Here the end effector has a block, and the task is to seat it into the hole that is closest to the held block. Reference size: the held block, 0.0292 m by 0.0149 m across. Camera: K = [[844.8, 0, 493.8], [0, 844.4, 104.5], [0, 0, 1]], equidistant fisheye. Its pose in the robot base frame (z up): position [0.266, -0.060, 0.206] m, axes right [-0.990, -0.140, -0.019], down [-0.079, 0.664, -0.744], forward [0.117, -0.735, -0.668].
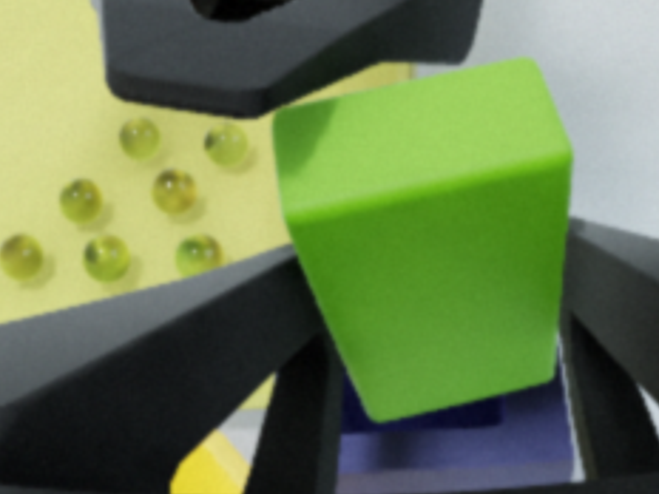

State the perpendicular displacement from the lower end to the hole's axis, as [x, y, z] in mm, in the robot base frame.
[8.0, 0.0, 0.0]

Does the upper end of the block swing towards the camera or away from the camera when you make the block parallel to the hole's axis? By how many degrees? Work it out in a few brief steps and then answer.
If it were straight, the block would be seen about 31° from end-on
It's seen about 24° from end-on
Its upper end leans 31 - 24 = 7° towards the camera, so its lower end points away from the camera
Final answer: Away, 7°

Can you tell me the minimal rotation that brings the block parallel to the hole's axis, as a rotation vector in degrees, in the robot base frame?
[7, 1, 0]

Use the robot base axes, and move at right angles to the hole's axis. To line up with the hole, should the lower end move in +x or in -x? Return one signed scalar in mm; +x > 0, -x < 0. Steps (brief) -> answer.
Move right ≈ -7.6 mm, along [-0.95, -0.32, 0.00]
Move away from the camera ≈ 2.5 mm, along [0.32, -0.95, 0.00]
x: -7.6 × -0.95 + 2.5 × 0.32 = 8.0 mm
Final answer: 8.0

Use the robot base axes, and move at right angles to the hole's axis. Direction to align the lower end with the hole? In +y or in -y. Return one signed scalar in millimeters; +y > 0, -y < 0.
0.0

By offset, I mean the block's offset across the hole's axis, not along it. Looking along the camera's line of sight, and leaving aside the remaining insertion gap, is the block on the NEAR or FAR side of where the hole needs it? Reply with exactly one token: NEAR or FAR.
NEAR

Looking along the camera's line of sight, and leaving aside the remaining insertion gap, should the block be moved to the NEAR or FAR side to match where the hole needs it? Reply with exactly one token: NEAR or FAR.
FAR

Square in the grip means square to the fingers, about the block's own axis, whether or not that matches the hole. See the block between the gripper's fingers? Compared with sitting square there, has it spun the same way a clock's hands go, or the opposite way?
It has spun the opposite way to a clock's hands, by 10°.

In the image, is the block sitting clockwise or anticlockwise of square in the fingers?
anticlockwise

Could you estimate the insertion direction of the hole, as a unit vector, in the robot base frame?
[0.00, 0.00, -1.00]

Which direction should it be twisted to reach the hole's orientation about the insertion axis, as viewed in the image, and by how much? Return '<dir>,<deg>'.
clockwise,10

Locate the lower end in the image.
x=453, y=364

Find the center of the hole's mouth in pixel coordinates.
x=409, y=387

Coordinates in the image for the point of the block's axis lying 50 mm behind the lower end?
x=423, y=176

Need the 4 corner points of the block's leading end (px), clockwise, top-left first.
x=354, y=343, x=530, y=302, x=556, y=382, x=371, y=427

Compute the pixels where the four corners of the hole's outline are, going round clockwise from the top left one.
x=319, y=348, x=499, y=339, x=507, y=425, x=315, y=434

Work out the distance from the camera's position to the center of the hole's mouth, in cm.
14.3 cm

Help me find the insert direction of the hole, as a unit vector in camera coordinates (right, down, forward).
[0.02, 0.74, 0.67]

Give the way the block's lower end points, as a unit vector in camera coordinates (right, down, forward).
[0.02, 0.65, 0.76]

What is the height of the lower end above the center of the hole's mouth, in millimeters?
9.5 mm

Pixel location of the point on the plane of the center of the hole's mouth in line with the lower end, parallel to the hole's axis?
x=457, y=393

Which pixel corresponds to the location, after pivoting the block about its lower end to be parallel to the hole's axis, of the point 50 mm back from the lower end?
x=428, y=132
